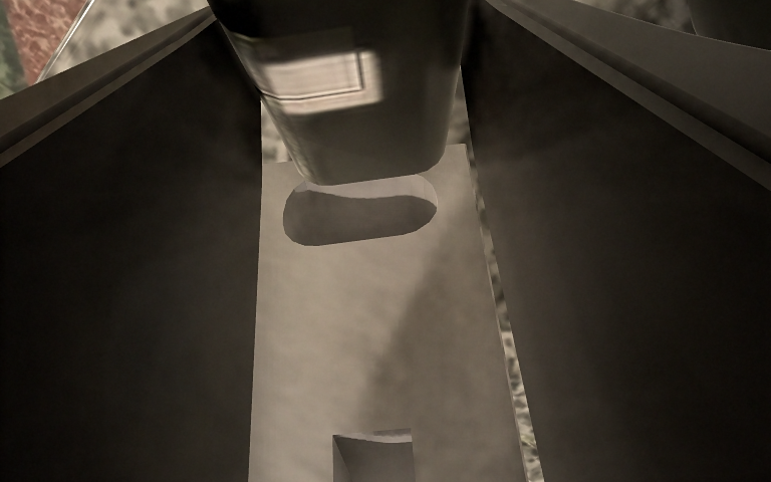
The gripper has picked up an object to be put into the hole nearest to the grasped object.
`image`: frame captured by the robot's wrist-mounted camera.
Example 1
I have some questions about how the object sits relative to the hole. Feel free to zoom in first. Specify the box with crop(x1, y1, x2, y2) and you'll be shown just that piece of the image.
crop(240, 0, 610, 370)
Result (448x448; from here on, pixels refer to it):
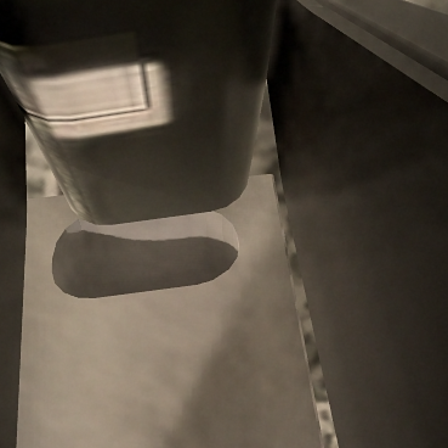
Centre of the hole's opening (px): (144, 249)
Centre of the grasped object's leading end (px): (157, 177)
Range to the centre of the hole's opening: 11.6 cm
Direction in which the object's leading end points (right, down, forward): [0.04, 0.22, 0.97]
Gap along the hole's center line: 14.0 mm
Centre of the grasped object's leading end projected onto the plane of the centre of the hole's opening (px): (166, 243)
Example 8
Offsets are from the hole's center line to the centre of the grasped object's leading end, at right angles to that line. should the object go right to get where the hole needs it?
no
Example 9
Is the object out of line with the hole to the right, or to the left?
right
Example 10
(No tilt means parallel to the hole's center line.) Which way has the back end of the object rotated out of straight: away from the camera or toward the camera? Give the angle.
Toward the camera, 23°
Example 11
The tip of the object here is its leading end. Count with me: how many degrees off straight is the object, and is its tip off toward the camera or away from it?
23 degrees, away from the camera.
